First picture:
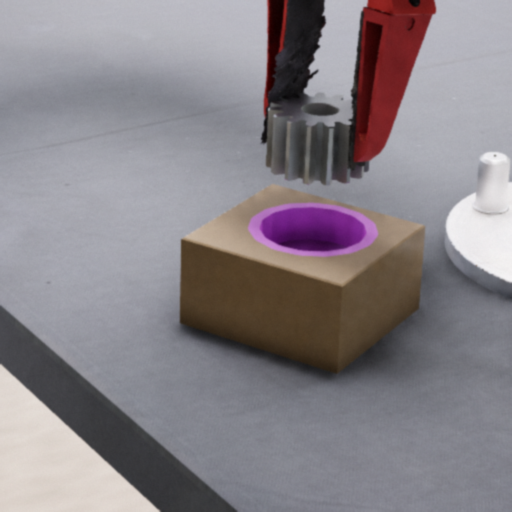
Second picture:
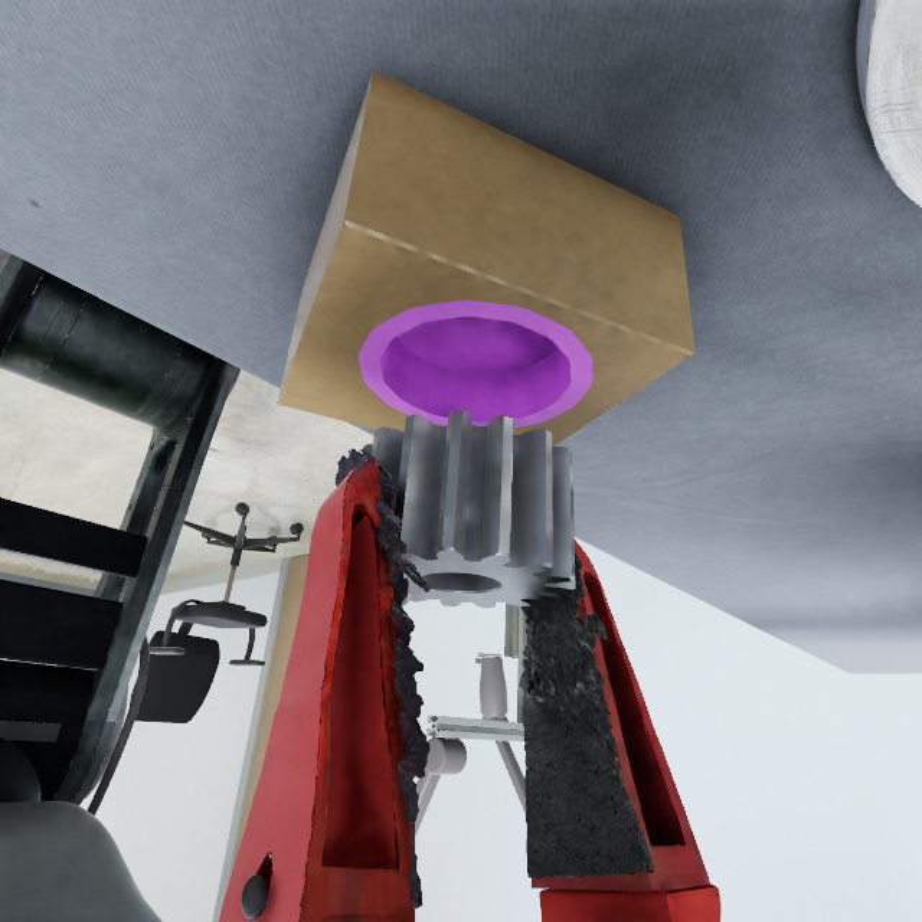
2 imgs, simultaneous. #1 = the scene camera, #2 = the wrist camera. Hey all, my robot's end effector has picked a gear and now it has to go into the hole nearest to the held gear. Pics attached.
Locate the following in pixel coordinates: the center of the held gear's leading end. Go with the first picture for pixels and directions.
(317, 166)
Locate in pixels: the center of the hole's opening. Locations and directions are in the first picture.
(313, 228)
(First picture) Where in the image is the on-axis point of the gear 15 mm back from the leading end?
(319, 132)
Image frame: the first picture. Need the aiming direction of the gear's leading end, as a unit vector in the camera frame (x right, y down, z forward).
[-0.04, 0.91, 0.41]
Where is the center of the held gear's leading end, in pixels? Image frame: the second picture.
(468, 462)
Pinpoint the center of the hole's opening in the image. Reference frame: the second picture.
(475, 377)
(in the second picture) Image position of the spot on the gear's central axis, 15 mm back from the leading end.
(463, 532)
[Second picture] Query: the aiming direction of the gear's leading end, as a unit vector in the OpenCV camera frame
[0.06, -0.90, 0.43]
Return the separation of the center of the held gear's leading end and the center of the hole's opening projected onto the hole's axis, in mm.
25
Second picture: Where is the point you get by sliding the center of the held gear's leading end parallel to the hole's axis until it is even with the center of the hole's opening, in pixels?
(474, 359)
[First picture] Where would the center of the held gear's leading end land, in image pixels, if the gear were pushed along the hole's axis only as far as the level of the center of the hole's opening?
(314, 221)
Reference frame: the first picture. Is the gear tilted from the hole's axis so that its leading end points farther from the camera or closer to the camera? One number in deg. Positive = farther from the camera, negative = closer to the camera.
-1
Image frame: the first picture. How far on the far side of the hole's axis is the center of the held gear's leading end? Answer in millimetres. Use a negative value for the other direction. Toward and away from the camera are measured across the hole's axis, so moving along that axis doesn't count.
7
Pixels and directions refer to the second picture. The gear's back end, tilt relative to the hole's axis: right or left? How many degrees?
0 degrees
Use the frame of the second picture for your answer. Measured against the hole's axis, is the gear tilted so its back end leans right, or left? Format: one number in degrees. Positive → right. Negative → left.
0
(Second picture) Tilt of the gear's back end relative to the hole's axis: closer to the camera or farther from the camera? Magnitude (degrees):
1 degree closer
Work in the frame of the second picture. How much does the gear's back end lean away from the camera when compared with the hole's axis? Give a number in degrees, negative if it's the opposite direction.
-1
